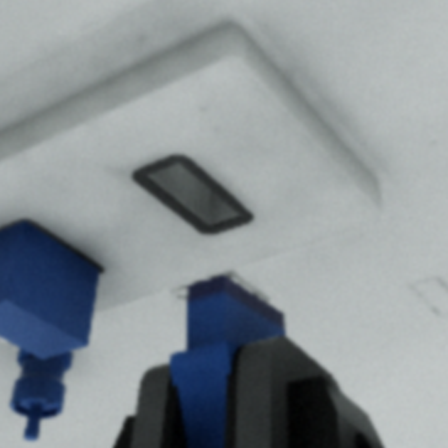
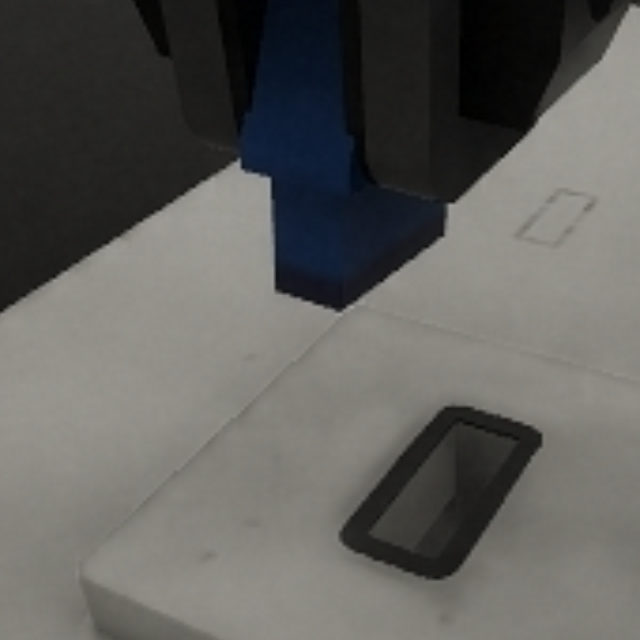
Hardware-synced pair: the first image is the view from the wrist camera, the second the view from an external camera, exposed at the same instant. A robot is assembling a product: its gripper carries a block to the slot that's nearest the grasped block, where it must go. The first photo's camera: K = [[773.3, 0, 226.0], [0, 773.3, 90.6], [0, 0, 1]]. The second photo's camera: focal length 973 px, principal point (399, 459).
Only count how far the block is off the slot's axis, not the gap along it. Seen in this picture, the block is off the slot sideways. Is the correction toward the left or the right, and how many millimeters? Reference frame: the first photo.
Toward the left, 8 mm
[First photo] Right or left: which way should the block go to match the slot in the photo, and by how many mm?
Left, 8 mm
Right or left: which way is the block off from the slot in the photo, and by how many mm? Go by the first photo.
Right, 8 mm
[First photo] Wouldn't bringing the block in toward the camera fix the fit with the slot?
No
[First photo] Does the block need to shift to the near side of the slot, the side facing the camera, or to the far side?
far
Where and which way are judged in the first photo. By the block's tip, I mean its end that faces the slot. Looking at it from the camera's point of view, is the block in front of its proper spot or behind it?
front
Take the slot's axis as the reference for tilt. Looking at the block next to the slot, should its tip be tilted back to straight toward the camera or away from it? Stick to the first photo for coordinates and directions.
Its tip should be tilted back away from the camera.
